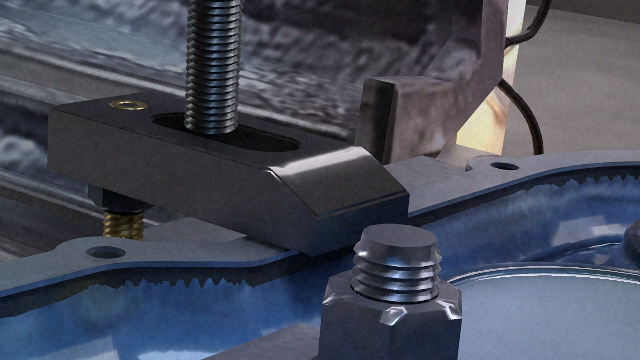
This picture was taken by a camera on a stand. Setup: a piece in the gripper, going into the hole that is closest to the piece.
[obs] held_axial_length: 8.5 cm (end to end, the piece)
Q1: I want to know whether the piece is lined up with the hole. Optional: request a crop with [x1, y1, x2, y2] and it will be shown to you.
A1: [70, 0, 350, 280]
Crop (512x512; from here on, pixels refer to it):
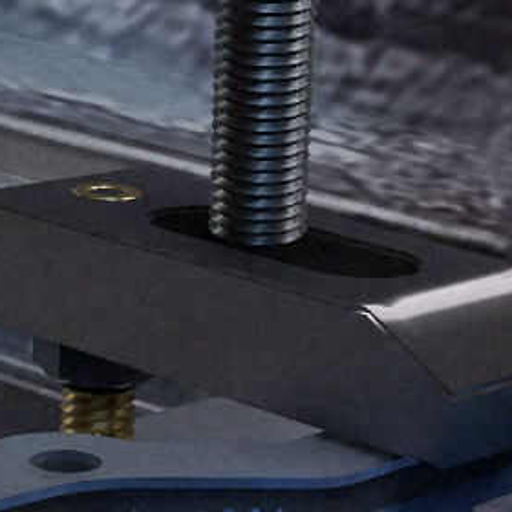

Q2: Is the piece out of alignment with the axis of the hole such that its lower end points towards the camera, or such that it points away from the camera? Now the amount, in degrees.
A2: away, 9.0°

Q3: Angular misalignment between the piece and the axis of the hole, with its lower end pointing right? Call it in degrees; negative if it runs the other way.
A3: +1.1
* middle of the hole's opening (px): (280, 240)
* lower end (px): (257, 225)
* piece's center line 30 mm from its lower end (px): (265, 36)
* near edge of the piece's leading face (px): (256, 245)
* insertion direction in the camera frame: [-0.08, 0.96, 0.26]
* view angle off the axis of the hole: 76.3°
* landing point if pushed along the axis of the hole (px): (256, 239)
